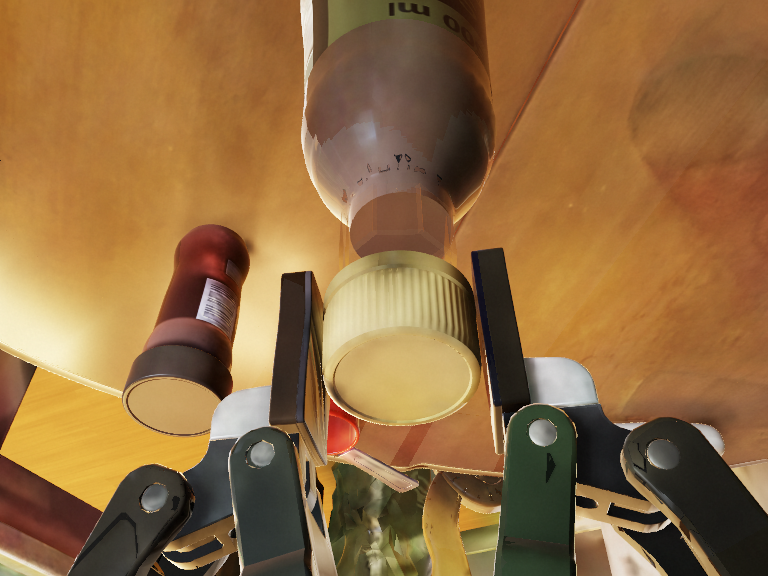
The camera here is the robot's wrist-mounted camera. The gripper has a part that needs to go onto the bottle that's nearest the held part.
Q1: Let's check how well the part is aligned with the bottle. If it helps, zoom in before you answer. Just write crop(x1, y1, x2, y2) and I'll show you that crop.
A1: crop(260, 140, 530, 410)
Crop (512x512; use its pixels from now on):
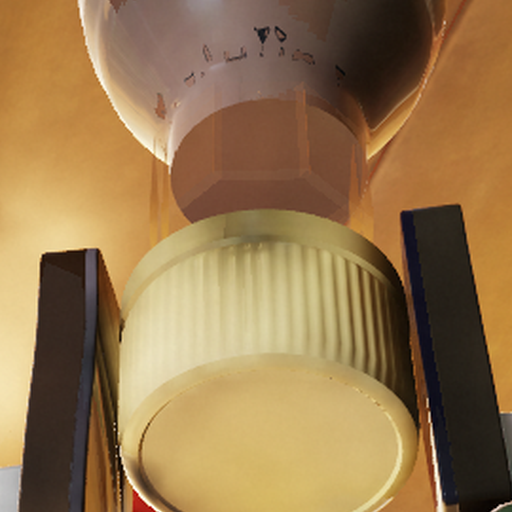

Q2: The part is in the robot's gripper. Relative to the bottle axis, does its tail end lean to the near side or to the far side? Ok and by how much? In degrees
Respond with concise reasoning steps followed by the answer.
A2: If it were straight, the part would be seen about 45° from end-on
It's seen about 46° from end-on
Its tail end leans 46 - 45 = 1° to the far side, so its leading end points to the near side
=> 1 degree to the far side

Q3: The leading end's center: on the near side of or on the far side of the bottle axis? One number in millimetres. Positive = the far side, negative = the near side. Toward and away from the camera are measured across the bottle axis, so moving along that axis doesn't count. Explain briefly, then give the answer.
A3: Leading end at (263, 317), bottle at (262, 255)
Gap along the axis ≈ 7.5 mm
Pushed straight on, it lands at (262, 273)
Its miss has a component of 17.5 px to the far side
Scale that way ≈ 6.16 px/mm
Offset = 17.5 / 6.16 = 2.8 mm
=> +2.8
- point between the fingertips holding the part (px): (260, 274)
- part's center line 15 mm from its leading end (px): (266, 417)
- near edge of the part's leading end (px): (261, 209)
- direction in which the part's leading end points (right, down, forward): [0.00, -0.70, 0.72]
